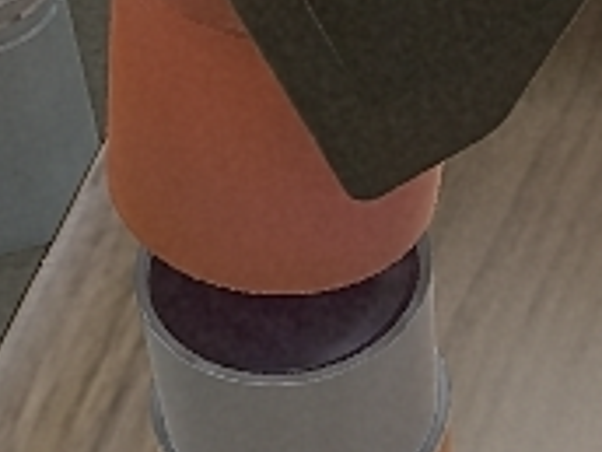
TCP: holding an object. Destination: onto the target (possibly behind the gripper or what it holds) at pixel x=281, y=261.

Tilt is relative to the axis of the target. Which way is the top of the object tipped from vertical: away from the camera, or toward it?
away

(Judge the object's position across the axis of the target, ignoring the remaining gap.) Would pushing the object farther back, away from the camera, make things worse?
Yes

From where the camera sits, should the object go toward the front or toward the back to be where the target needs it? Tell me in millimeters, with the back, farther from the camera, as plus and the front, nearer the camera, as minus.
-5.3 mm

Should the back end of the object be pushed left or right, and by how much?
Left, 9°
